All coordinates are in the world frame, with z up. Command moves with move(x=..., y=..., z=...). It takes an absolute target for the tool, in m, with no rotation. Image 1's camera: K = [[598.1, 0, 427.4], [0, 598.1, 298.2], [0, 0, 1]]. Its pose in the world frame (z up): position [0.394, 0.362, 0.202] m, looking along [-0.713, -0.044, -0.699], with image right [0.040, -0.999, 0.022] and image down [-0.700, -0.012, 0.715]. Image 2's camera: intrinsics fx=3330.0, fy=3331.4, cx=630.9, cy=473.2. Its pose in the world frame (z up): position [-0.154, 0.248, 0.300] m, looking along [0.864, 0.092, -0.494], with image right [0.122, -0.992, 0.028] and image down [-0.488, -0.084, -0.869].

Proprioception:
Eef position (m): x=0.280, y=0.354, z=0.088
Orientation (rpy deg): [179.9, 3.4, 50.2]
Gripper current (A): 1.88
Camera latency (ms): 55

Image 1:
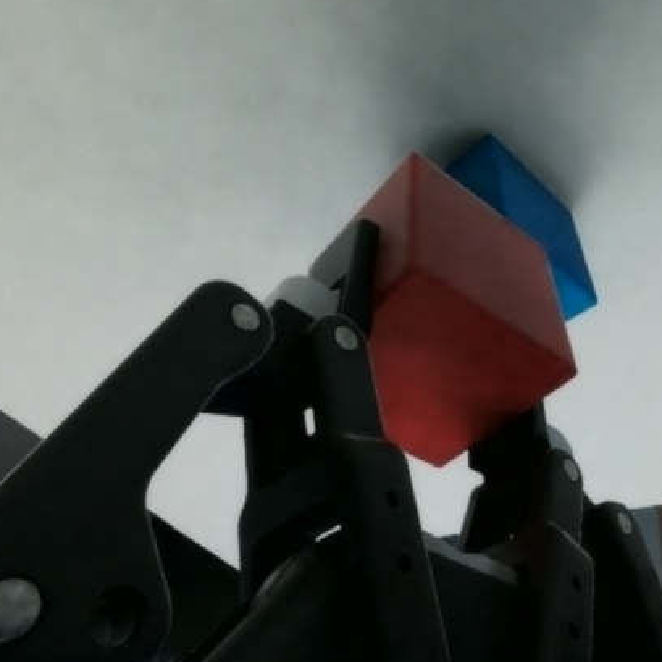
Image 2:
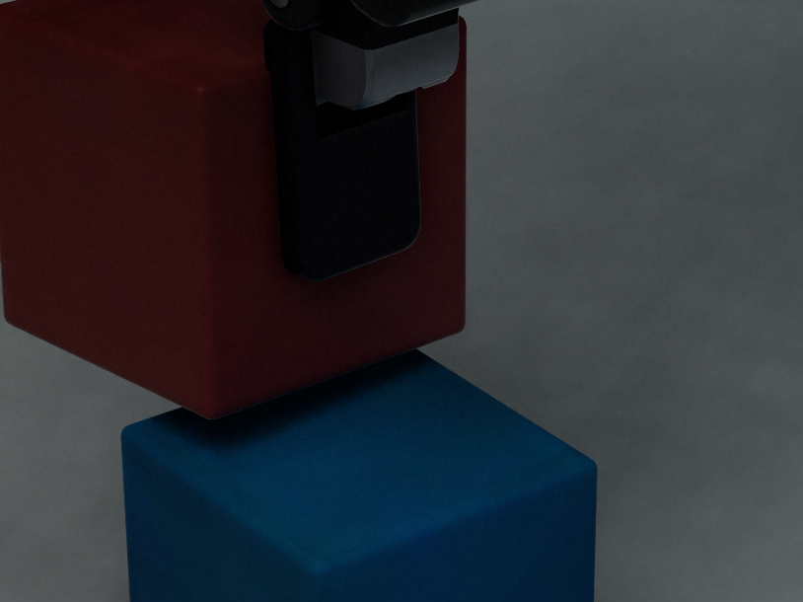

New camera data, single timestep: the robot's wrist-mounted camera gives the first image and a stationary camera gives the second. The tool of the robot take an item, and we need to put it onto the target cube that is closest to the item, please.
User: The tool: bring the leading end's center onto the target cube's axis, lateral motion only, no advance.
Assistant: move(x=0.256, y=0.331, z=0.088)

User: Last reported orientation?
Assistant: [179.9, 3.4, 50.2]

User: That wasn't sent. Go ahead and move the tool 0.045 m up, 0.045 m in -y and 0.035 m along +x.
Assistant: move(x=0.315, y=0.309, z=0.133)
